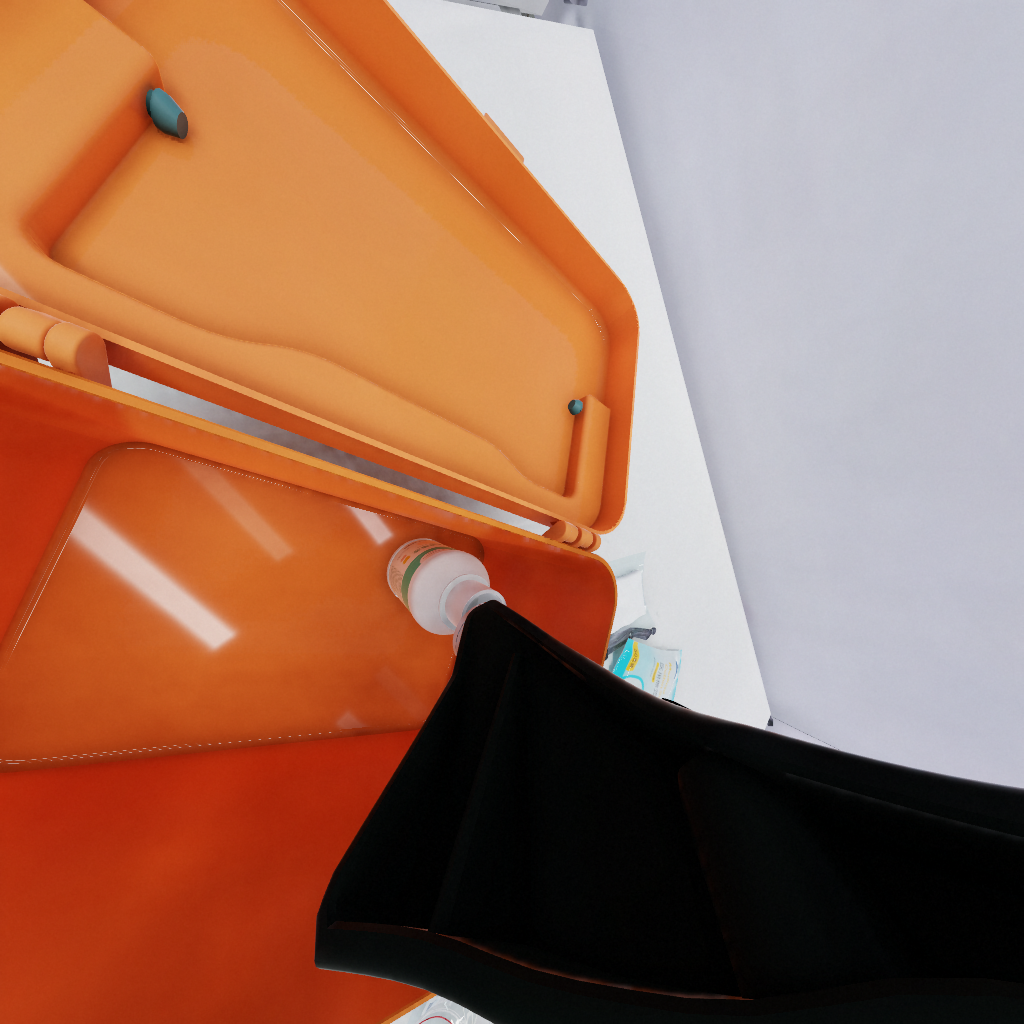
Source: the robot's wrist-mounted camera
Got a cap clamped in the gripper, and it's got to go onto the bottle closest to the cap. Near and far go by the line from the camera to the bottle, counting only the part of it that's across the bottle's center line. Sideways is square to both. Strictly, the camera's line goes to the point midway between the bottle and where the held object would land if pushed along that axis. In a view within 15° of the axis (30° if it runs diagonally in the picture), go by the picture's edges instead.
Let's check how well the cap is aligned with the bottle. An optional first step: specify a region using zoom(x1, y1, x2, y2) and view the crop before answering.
zoom(390, 550, 550, 710)
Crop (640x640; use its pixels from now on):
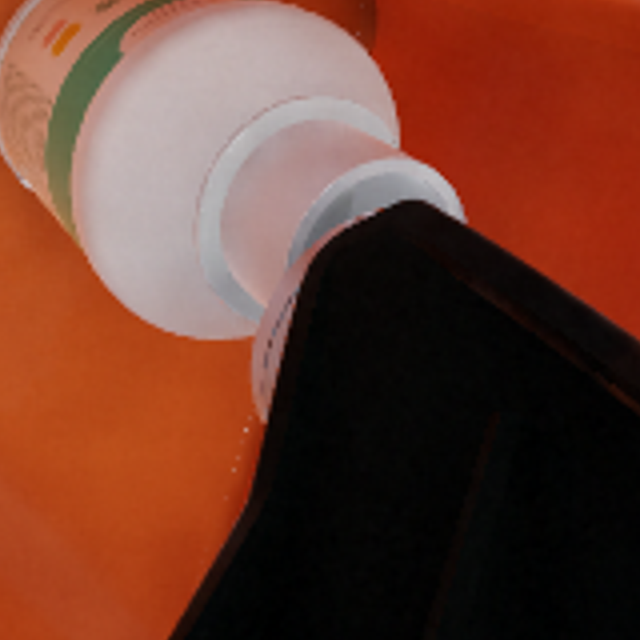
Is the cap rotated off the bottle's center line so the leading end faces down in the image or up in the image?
Up
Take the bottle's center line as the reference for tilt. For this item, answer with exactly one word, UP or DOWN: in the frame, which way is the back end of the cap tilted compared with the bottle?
DOWN
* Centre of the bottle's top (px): (380, 262)
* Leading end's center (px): (377, 335)
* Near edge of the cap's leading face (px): (287, 269)
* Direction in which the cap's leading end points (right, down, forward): [-0.51, -0.12, 0.85]
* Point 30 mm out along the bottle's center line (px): (540, 375)
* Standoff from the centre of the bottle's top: 5.3 mm
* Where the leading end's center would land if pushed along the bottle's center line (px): (354, 316)
